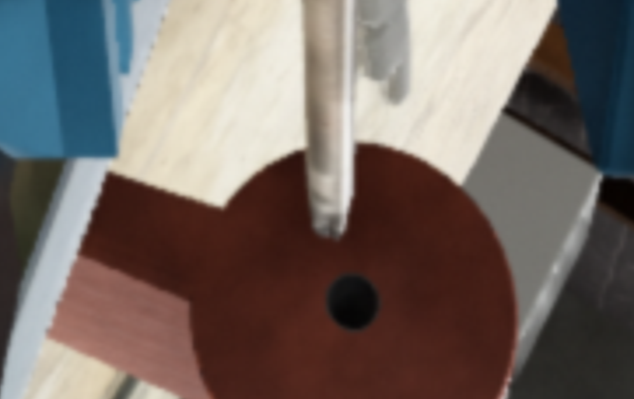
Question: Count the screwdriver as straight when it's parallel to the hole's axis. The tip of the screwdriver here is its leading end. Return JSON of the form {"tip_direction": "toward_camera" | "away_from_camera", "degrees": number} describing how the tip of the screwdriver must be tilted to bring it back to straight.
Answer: {"tip_direction": "away_from_camera", "degrees": 3}
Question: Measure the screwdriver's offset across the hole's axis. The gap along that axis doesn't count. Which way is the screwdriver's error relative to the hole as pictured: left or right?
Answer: Left
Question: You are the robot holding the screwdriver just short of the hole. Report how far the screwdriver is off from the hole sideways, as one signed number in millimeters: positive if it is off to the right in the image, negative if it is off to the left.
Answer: -2.4 mm
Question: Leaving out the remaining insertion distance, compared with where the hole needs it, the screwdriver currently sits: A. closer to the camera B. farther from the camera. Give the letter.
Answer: B
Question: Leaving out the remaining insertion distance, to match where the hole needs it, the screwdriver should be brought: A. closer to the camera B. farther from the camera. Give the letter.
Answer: A
